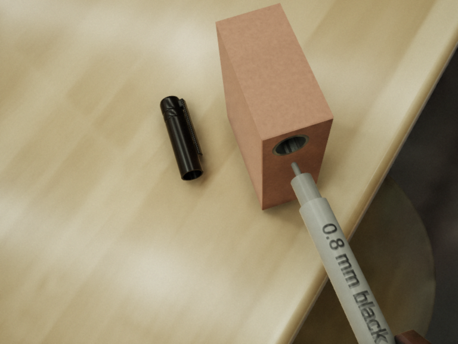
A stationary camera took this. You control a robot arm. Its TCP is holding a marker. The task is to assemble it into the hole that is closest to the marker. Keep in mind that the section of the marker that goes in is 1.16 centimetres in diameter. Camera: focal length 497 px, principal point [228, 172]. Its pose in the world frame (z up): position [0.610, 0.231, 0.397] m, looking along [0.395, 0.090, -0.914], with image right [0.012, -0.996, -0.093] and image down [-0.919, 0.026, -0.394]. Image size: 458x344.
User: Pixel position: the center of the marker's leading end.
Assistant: [293, 162]

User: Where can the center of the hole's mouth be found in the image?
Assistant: [290, 145]

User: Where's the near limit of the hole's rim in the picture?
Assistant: [288, 139]

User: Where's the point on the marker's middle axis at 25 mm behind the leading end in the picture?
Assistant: [317, 215]

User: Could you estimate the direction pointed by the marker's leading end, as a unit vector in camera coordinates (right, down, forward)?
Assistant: [-0.32, -0.82, 0.49]

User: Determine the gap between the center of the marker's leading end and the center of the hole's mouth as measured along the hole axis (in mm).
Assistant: 3.2

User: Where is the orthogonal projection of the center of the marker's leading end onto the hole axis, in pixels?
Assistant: [293, 152]

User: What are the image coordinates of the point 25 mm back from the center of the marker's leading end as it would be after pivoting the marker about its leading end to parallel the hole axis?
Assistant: [315, 217]

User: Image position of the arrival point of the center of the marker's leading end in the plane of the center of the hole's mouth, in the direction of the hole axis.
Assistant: [290, 155]

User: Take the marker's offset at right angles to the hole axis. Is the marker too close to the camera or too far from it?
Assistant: Too far

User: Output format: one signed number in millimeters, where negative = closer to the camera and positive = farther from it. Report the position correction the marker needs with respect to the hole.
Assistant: -9.6

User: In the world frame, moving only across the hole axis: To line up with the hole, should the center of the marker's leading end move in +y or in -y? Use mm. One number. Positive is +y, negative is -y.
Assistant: 0.1

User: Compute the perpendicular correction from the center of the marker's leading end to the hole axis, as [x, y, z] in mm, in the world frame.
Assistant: [0.0, 0.1, 9.7]

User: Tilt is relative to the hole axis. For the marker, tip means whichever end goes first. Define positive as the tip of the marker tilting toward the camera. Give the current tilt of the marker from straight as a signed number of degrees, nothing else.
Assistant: -5

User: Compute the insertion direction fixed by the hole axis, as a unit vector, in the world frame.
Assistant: [0.95, 0.32, 0.00]

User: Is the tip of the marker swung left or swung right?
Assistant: It's swung left.
